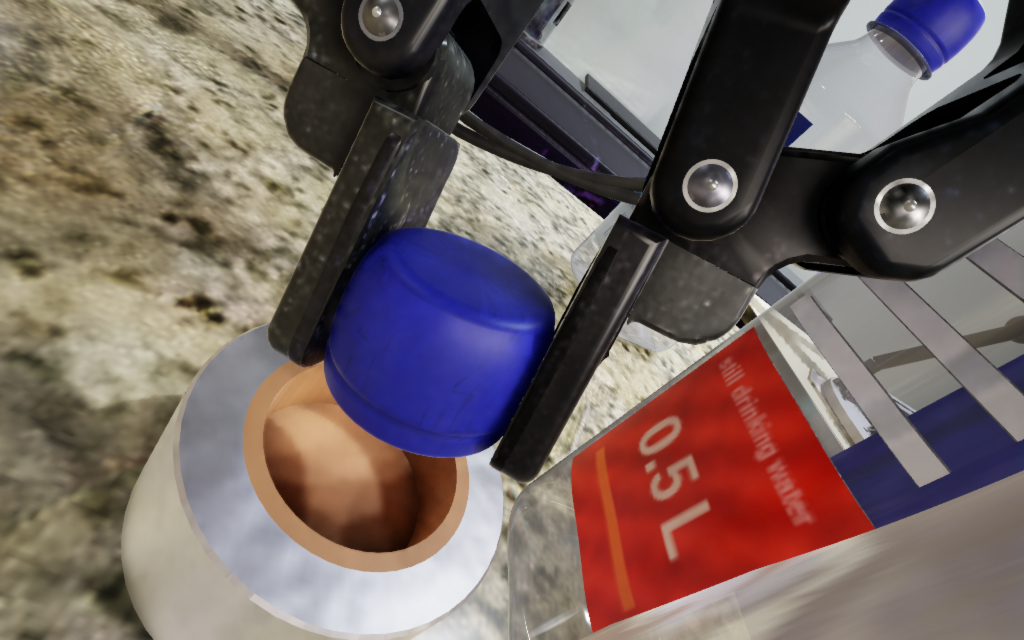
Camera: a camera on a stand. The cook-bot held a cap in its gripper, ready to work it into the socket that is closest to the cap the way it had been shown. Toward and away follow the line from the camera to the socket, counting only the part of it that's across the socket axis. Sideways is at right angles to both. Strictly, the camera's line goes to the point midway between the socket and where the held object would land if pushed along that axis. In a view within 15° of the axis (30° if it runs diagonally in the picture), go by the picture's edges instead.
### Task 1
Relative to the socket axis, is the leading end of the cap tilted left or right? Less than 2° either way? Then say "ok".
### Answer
Right
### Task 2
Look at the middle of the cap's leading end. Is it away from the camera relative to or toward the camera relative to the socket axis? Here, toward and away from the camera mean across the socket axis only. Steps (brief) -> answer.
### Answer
Leading end at (418, 390), socket at (370, 447)
Gap along the axis ≈ 14.8 mm
Pushed straight in, it lands at (373, 438)
Its miss has a component of 8.7 px away from the camera
Scale that way ≈ 4.68 px/mm
Offset = 8.7 / 4.68 = 1.9 mm
=> Away
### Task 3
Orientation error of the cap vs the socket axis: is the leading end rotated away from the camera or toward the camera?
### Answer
Toward
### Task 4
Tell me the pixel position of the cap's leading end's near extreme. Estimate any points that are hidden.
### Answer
(367, 440)
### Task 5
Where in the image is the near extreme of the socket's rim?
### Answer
(301, 520)
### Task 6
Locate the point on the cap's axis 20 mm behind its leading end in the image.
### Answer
(467, 285)
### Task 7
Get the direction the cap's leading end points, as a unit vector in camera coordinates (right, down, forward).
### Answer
[-0.42, 0.80, 0.42]
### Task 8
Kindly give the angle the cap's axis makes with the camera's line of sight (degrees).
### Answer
54°
